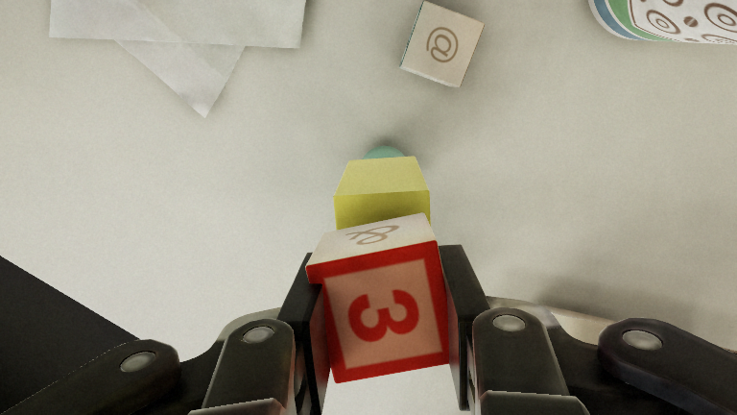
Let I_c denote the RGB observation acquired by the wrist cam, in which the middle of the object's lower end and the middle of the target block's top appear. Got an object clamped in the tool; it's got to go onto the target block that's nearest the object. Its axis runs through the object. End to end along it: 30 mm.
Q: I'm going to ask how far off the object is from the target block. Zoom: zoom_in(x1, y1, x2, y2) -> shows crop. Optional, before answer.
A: zoom_in(260, 160, 480, 380)
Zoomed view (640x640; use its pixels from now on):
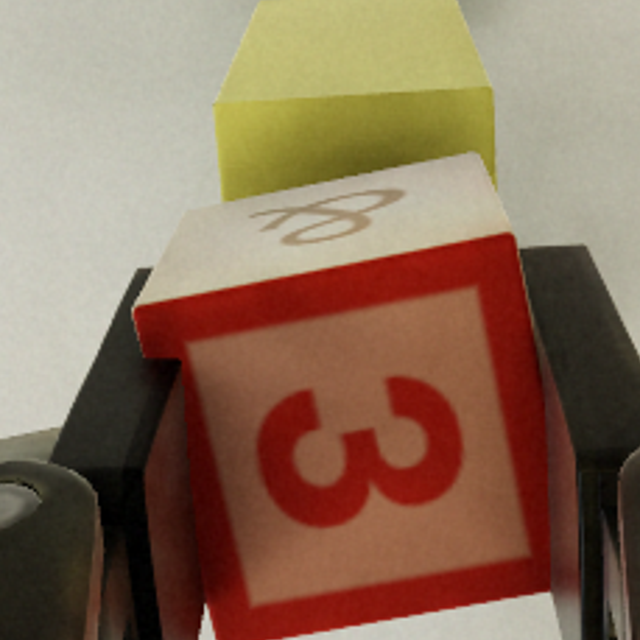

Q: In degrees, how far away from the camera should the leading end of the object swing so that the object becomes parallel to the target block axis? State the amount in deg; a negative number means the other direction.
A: -5

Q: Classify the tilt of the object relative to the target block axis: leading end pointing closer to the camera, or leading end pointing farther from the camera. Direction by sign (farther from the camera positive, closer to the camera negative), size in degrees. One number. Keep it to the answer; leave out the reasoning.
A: 5

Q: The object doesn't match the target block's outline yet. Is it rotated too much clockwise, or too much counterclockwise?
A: It's rotated too much counterclockwise.

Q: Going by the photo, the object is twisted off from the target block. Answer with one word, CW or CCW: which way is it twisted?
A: CCW

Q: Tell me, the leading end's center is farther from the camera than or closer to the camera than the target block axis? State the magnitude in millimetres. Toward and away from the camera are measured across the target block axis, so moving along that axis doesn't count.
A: farther, 8 mm

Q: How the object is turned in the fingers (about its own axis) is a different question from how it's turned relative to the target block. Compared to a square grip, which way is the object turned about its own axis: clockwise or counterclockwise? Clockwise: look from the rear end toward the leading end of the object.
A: counterclockwise

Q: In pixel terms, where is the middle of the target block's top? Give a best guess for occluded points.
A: (360, 227)

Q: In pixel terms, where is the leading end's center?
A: (360, 321)

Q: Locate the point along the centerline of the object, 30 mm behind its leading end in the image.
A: (360, 450)

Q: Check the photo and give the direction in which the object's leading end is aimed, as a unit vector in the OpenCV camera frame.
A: [0.03, -0.19, 0.98]

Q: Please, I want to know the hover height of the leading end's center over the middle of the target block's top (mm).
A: 6 mm

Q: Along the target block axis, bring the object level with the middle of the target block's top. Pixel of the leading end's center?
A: (360, 297)

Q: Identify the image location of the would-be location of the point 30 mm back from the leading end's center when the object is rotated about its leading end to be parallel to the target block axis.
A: (359, 480)
